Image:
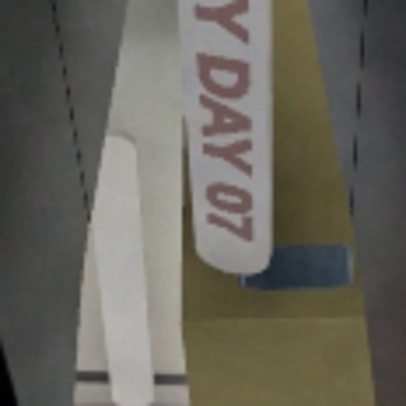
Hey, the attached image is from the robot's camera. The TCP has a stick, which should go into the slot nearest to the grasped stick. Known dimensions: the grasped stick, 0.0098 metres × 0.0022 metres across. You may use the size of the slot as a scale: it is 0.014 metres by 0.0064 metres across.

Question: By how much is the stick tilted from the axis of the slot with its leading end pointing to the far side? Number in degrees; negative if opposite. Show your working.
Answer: If it were straight, the stick would be seen about 31° from end-on
It's seen about 31° from end-on
Its tail end leans 31 - 31 = 0°
=> 0

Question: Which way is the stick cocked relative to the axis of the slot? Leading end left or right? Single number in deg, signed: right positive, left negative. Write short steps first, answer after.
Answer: Leading end at [234, 267]
50 mm back along its center line: [224, 21]
If it were straight, that would be at [220, 26]
The difference has a component of 4.2 px right
At about 9.43 px/mm, that's 4.2 / 9.43 = 0.4 mm
Its tail end leans asin(0.4 / 50) = 0° that way
=> 0

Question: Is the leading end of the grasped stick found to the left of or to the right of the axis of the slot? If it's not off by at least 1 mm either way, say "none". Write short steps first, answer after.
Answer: Leading end at [234, 267], slot at [294, 267]
Gap along the axis ≈ 0.4 mm
Pushed straight in, it lands at [234, 268]
Its miss has a component of 60.4 px left
Scale that way ≈ 7.61 px/mm
Offset = 60.4 / 7.61 = 7.9 mm
=> Left

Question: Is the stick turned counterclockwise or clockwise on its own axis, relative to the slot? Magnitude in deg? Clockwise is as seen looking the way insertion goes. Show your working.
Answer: Across its leading end, its midline runs from [207, 261] to [261, 272]
Matched to the slot, that would run from [206, 267] to [262, 266]
So it's rolled about 14° clockwise
=> 14° clockwise
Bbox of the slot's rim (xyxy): [241, 245, 349, 289]
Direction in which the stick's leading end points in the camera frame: [-0.01, 0.59, 0.81]
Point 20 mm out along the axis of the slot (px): [295, 183]
